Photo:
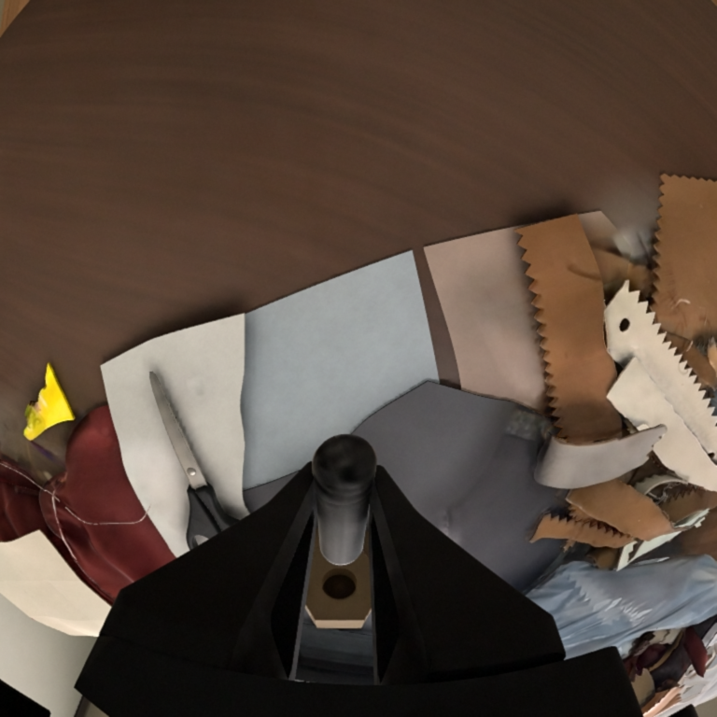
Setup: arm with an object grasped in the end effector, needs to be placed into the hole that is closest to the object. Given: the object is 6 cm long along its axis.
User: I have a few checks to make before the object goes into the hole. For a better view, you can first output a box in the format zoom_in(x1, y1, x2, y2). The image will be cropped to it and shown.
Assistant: zoom_in(240, 430, 470, 660)
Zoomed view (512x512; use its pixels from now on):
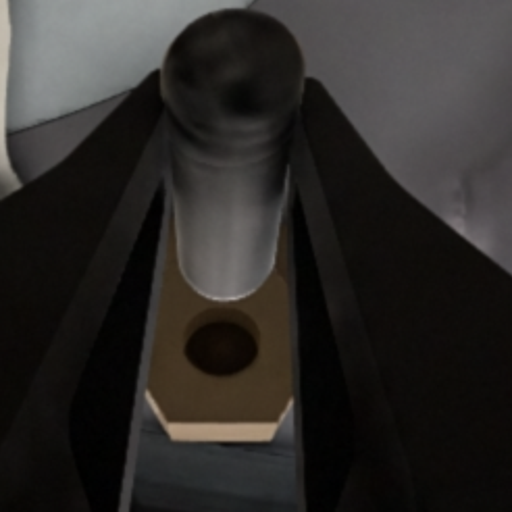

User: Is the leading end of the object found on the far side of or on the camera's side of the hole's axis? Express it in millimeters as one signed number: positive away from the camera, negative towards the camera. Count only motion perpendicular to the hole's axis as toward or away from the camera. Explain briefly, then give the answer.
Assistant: Leading end at [224, 266], hole at [221, 340]
Gap along the axis ≈ 64.4 mm
Pushed straight in, it lands at [219, 358]
Its miss has a component of 17.9 px towards the camera
Scale that way ≈ 3.77 px/mm
Offset = 17.9 / 3.77 = 4.7 mm
=> -4.7

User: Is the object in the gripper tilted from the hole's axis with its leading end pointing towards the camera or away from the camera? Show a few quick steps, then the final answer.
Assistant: If it were straight, the object would be seen about 21° from end-on
It's seen about 25° from end-on
Its tail end leans 25 - 21 = 4° away from the camera, so its leading end points towards the camera
=> towards

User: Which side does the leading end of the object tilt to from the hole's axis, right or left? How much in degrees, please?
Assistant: 1 deg right

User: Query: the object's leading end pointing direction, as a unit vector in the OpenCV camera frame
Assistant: [-0.05, 0.81, 0.58]
